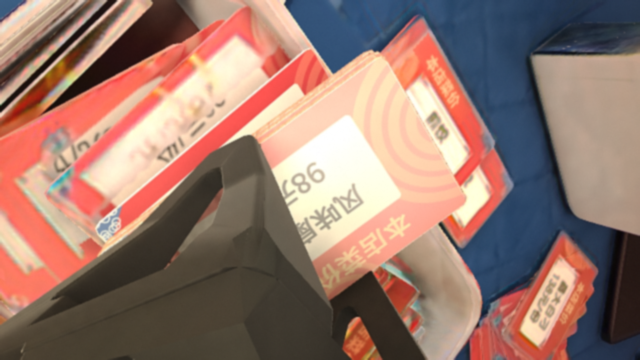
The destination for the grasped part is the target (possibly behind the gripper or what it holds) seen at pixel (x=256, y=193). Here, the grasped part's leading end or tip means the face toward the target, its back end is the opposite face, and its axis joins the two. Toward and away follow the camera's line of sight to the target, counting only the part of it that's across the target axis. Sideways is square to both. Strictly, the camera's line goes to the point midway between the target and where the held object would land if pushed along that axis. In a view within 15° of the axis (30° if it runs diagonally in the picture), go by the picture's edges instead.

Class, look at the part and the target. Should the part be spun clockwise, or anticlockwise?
clockwise

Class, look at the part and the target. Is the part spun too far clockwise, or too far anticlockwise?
anticlockwise

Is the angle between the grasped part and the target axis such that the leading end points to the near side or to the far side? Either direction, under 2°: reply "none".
far side

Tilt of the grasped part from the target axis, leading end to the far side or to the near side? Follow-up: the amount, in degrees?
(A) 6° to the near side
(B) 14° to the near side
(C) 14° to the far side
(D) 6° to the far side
D

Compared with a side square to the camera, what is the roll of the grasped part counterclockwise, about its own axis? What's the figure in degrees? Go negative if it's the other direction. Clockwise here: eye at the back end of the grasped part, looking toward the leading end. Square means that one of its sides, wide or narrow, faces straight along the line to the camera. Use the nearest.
10

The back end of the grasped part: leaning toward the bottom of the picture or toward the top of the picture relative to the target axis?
down

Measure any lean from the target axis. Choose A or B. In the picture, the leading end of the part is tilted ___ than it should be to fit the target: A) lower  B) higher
B

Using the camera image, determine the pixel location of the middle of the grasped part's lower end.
(291, 215)

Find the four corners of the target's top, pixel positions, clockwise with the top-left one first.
(89, 228), (311, 42), (384, 166), (203, 342)

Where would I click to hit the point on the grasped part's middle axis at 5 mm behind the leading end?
(296, 224)

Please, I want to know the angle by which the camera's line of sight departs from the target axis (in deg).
29

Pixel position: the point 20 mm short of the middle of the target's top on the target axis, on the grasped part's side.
(285, 208)

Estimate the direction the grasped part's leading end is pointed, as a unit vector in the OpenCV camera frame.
[-0.28, -0.41, 0.87]

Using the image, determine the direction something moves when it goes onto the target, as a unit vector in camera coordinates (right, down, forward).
[-0.52, -0.21, 0.83]

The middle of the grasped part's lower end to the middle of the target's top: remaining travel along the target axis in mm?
24.1 mm

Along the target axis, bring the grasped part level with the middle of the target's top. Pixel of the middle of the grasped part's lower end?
(257, 197)
